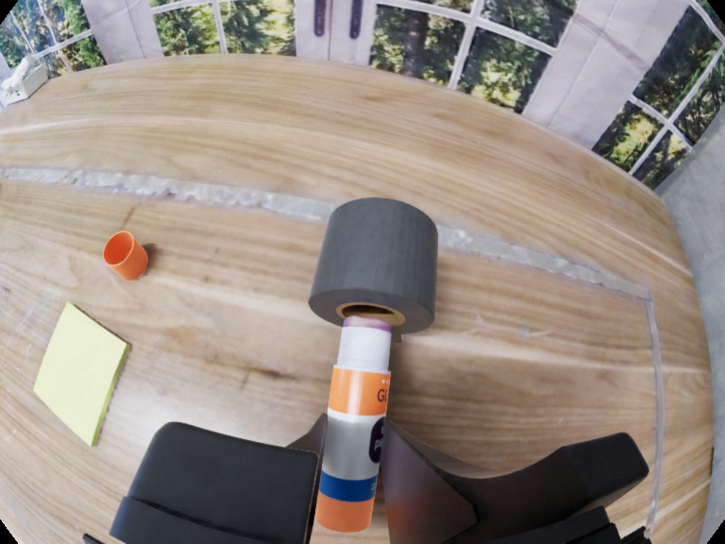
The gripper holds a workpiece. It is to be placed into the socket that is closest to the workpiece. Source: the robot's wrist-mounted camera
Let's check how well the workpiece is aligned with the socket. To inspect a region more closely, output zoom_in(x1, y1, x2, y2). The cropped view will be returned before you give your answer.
zoom_in(250, 270, 510, 530)
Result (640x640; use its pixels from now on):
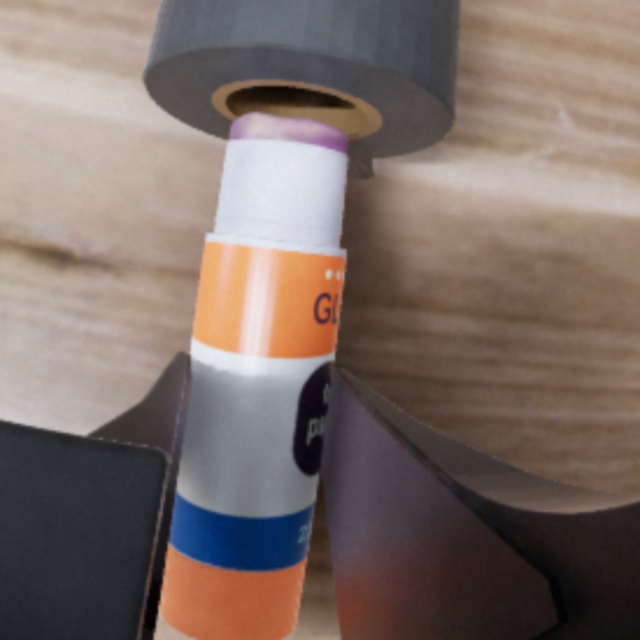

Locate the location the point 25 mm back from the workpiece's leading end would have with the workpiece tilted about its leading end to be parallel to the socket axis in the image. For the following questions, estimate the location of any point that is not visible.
[271, 245]

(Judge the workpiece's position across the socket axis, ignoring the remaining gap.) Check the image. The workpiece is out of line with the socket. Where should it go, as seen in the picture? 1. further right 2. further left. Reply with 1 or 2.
1

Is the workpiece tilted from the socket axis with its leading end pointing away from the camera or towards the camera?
towards

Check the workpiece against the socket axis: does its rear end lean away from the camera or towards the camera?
away

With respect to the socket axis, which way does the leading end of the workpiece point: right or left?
left

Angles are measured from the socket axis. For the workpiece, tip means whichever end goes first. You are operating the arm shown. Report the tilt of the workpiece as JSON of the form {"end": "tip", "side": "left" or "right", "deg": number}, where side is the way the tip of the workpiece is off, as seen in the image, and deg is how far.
{"end": "tip", "side": "left", "deg": 2}

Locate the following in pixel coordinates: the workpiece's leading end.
[290, 123]

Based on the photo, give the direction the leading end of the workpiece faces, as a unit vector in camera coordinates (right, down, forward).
[0.12, -0.93, 0.34]

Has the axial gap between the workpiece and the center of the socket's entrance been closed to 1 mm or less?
yes

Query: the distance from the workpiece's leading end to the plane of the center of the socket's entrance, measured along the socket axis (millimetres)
1.0

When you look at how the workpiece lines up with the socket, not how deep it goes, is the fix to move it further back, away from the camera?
No

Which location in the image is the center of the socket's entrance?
[296, 113]

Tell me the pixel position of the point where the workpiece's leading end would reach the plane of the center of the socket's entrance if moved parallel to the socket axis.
[291, 118]

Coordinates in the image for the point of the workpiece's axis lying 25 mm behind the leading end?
[275, 247]
